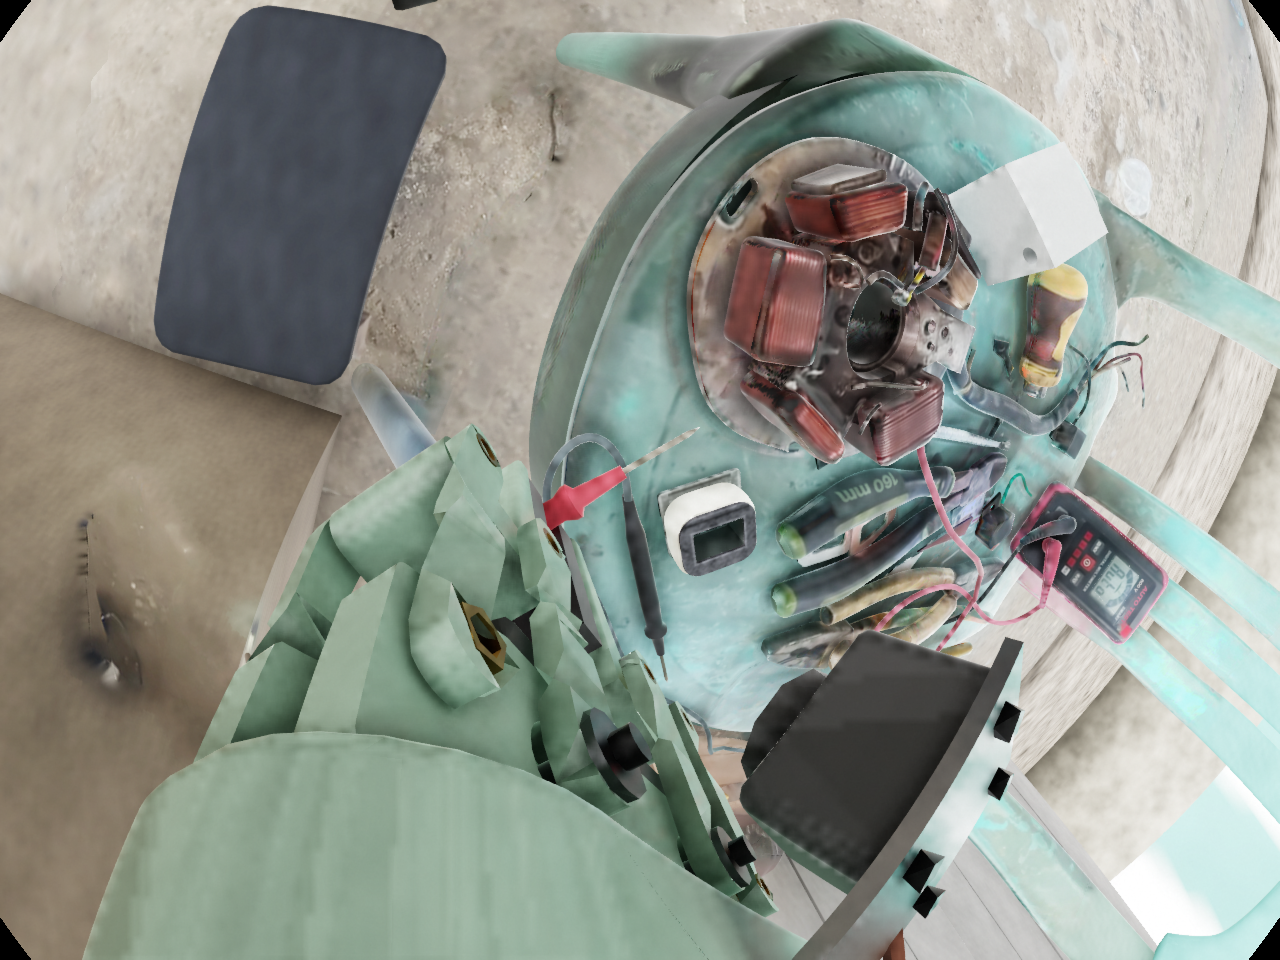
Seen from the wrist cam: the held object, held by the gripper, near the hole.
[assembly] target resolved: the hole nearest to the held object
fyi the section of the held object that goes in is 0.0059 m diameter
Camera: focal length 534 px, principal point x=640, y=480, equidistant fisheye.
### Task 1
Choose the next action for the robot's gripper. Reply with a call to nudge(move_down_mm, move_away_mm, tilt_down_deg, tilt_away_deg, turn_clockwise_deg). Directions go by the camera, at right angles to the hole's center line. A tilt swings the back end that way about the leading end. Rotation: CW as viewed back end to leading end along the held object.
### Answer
nudge(6.6, 3.4, 0, -1, 0)
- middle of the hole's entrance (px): x=1030, y=256
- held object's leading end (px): x=700, y=426
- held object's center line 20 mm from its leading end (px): x=636, y=464
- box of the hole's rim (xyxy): [1023, 247, 1037, 264]
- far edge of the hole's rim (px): x=1024, y=259
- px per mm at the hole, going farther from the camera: 1.8
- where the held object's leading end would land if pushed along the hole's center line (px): x=1026, y=237
